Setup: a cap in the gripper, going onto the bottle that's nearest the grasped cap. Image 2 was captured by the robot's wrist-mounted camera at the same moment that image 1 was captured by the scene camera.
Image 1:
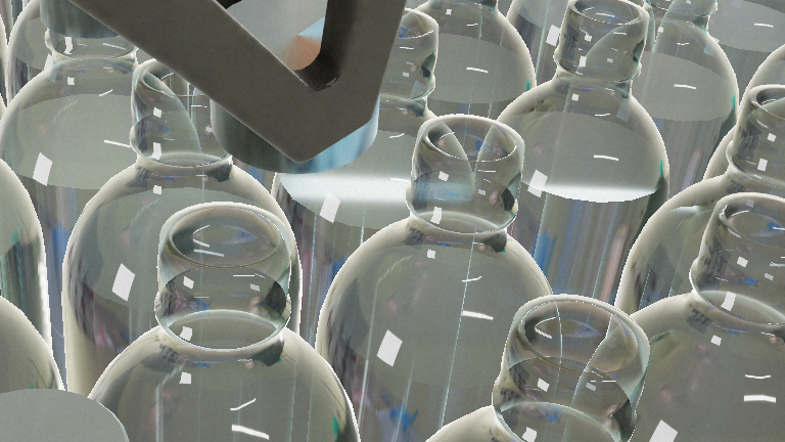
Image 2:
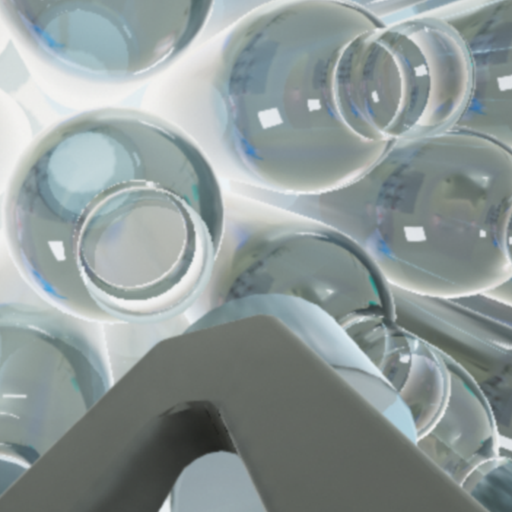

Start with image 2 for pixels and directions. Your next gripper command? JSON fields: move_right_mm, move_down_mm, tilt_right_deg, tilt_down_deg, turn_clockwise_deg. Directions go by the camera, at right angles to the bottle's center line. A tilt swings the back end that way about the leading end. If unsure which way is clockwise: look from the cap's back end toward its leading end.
{"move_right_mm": -9.6, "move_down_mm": -11.4, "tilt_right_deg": 4, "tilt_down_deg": -9, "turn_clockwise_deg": 0}
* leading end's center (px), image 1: [295, 121]
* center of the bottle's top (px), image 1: [225, 235]
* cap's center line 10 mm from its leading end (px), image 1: [296, 71]
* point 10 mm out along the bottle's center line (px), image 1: [226, 190]
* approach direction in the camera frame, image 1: [-0.10, 0.84, 0.54]
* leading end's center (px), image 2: [257, 387]
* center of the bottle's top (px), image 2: [150, 260]
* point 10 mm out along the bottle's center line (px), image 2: [159, 274]
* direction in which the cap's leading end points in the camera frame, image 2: [-0.25, -0.28, 0.93]
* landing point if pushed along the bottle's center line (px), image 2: [201, 314]
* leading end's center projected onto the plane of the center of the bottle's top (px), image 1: [285, 268]
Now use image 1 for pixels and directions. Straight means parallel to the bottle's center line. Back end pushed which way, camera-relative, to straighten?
Away from the camera.
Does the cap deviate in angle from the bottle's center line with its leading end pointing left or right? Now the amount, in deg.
2° right
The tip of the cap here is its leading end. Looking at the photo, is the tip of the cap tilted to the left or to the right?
To the right.
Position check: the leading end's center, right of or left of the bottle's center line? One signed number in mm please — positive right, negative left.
11.3
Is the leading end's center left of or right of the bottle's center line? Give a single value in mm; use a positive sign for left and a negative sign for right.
-11.3
